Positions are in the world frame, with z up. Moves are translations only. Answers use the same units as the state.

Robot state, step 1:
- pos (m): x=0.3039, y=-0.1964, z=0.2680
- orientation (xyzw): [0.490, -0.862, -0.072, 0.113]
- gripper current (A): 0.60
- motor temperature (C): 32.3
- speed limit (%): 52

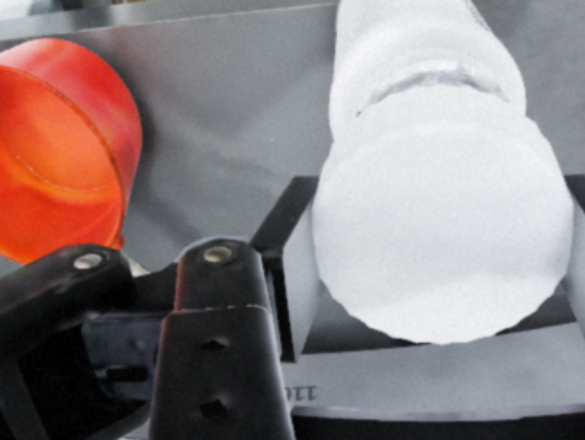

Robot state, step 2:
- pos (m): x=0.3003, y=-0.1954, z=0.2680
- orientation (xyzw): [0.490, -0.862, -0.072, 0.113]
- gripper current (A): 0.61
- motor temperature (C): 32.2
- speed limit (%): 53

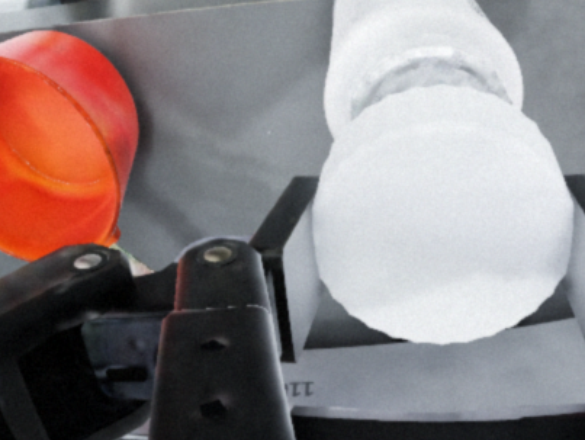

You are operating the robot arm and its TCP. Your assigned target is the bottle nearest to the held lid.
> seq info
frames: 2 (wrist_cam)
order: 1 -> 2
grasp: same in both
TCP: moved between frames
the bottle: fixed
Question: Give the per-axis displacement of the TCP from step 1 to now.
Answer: x=-0.0036, y=0.0010, z=0.0000
